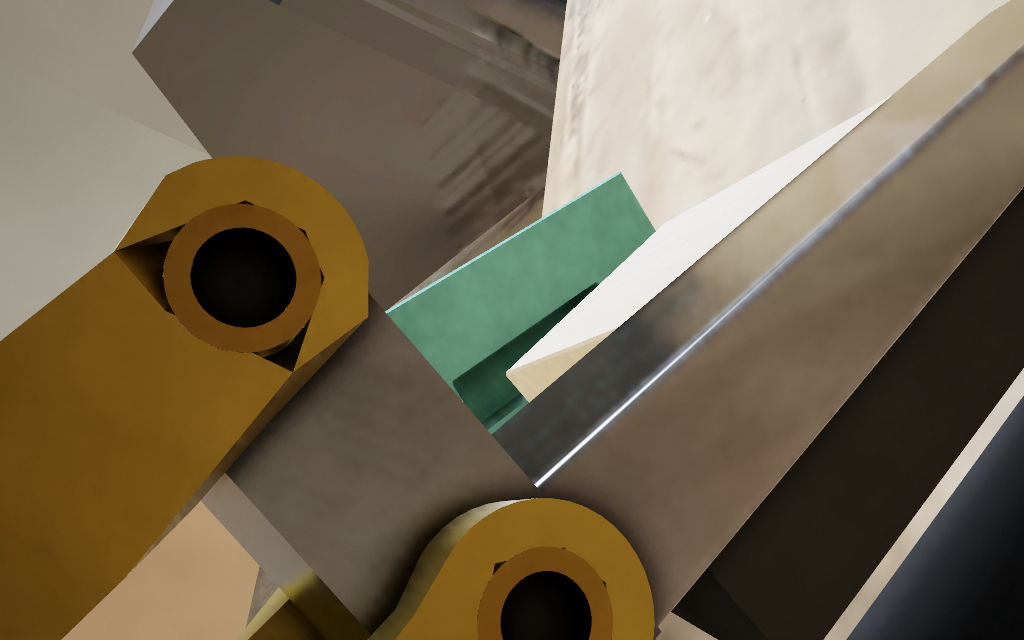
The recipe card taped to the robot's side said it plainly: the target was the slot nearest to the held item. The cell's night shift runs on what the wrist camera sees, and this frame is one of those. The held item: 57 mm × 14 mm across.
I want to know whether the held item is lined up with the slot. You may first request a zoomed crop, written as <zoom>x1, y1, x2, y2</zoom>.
<zoom>260, 110, 670, 520</zoom>
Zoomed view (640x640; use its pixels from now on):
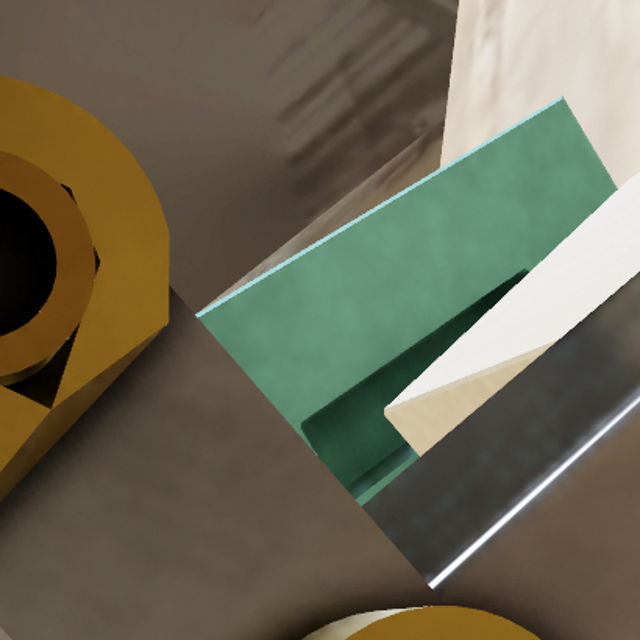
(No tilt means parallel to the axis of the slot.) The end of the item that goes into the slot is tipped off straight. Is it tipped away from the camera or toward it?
away
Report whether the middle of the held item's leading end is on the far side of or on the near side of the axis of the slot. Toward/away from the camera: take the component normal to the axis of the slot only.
Near side
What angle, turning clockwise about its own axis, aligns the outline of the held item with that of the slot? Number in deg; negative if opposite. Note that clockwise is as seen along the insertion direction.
9
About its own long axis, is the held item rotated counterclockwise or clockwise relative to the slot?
Counterclockwise
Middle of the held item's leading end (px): (542, 324)
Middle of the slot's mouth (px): (442, 378)
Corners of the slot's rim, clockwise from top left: (298, 424), (526, 266), (568, 337), (347, 505)
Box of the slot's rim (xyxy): [298, 266, 568, 505]
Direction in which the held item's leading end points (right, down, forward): [-0.34, 0.18, 0.92]
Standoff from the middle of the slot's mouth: 33 mm
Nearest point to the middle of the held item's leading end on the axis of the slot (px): (565, 325)
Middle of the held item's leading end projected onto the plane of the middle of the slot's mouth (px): (420, 377)
